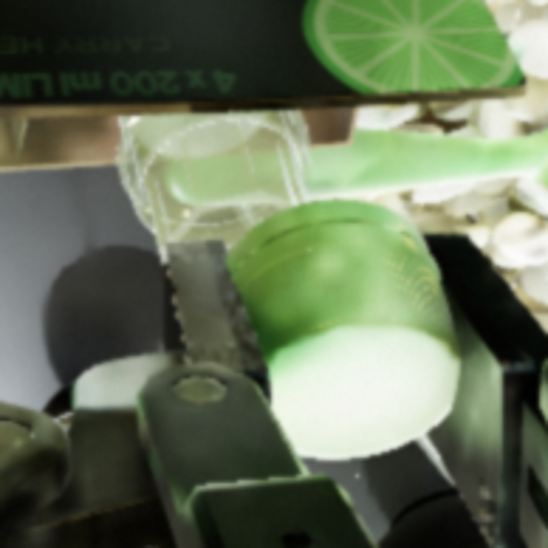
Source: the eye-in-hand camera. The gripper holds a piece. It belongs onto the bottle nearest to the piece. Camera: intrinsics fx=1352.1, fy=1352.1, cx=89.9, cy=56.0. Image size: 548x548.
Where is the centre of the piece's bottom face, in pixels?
(324, 273)
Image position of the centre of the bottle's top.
(241, 252)
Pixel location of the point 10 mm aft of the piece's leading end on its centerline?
(340, 339)
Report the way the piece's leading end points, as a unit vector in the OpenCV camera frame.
[-0.05, -0.62, 0.79]
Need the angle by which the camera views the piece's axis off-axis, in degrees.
48.6
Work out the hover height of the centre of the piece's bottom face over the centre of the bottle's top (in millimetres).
6.6
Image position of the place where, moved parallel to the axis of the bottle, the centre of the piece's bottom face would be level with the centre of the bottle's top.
(310, 235)
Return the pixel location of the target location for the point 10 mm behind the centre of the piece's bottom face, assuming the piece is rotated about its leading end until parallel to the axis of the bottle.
(345, 337)
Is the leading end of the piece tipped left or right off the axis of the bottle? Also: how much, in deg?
3.9° right
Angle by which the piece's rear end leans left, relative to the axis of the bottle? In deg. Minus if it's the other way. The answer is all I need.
+3.9
